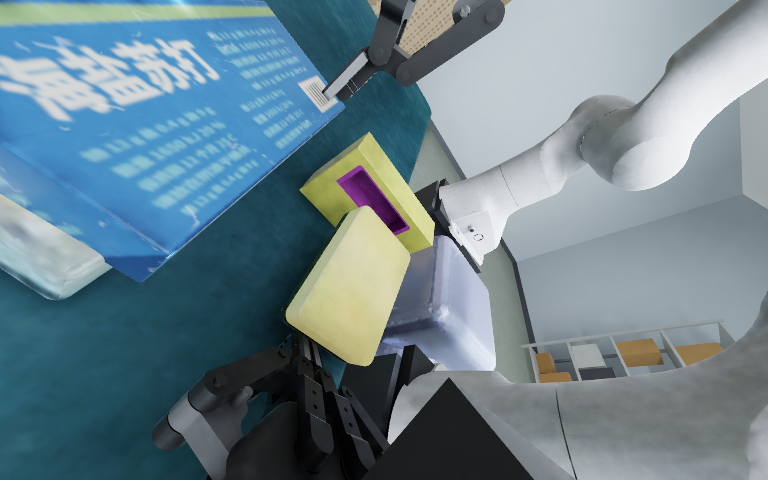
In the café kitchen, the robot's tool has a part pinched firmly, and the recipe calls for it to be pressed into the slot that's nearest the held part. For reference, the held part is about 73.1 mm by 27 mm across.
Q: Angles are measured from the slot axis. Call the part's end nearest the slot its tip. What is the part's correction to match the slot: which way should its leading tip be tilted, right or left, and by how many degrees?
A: Left, 6 degrees

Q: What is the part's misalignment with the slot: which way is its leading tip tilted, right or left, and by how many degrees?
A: Right, 6 degrees

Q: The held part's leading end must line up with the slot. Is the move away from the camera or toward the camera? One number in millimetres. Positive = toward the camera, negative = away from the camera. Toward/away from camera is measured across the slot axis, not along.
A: +6.0

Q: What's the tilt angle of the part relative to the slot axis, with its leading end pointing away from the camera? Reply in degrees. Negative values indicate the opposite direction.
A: -11

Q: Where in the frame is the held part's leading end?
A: (380, 233)

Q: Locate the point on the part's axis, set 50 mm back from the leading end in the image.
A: (359, 275)

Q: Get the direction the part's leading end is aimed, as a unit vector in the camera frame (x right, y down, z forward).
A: [0.35, -0.73, 0.59]

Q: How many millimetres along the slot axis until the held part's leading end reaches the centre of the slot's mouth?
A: 29.4 mm

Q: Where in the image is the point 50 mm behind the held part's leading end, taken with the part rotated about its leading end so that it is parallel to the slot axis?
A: (367, 271)

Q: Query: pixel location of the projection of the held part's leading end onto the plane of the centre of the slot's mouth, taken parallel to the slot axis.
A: (386, 215)
